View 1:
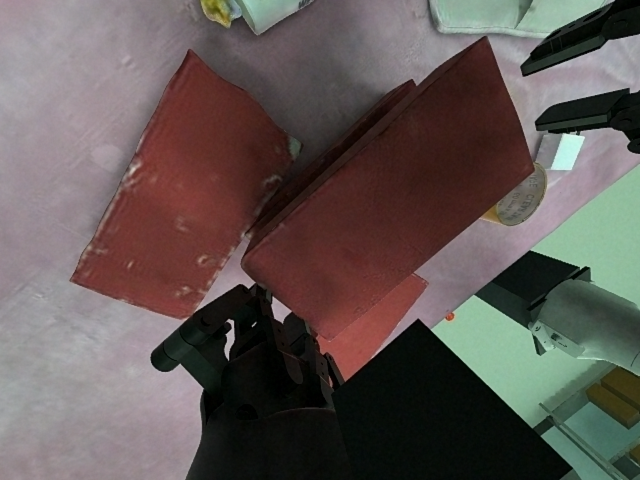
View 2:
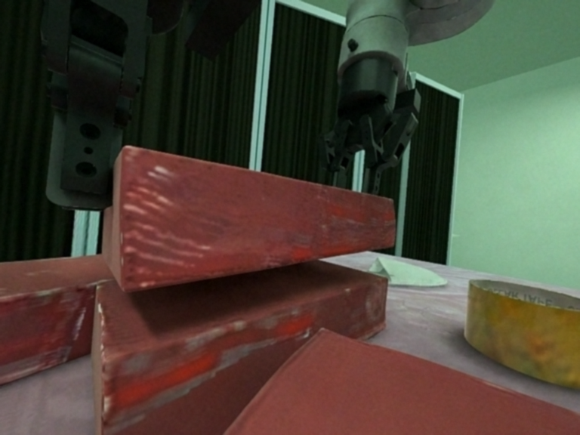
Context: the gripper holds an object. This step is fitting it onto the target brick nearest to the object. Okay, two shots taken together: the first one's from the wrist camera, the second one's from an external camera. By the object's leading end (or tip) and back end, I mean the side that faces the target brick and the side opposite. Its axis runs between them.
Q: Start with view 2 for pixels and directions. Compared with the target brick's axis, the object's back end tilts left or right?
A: Left
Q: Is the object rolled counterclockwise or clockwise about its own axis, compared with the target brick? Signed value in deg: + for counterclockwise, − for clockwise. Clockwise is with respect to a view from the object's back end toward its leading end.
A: 1.2
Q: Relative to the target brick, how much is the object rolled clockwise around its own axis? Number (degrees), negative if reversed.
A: -1.2
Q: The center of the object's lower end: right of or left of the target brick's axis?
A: Right
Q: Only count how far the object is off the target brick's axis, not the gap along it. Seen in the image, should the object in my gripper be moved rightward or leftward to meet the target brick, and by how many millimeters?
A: Leftward, 5.7 mm
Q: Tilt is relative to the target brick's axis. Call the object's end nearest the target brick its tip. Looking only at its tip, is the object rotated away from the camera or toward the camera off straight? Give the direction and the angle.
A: Toward the camera, 1.7°
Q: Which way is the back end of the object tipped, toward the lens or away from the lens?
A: Away from the lens
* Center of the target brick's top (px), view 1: (356, 199)
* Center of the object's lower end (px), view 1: (371, 203)
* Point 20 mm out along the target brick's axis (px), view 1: (364, 202)
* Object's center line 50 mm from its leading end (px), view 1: (395, 213)
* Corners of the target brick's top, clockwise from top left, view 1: (239, 232), (414, 74), (456, 170), (311, 296)
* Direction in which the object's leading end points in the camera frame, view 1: [-0.18, -0.32, 0.93]
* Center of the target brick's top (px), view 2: (270, 277)
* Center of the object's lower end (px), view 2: (278, 250)
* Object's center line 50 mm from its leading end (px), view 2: (279, 196)
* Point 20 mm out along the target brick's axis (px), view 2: (271, 255)
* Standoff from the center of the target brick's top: 25.3 mm
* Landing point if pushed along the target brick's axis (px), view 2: (276, 278)
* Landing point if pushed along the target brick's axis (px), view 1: (361, 199)
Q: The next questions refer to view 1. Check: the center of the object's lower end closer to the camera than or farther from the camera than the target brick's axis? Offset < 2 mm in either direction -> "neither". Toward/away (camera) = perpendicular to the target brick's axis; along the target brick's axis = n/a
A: Farther
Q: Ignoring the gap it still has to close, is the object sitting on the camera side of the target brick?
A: No
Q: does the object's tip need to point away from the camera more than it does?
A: no
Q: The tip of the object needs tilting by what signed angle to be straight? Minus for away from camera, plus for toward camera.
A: +4.1°
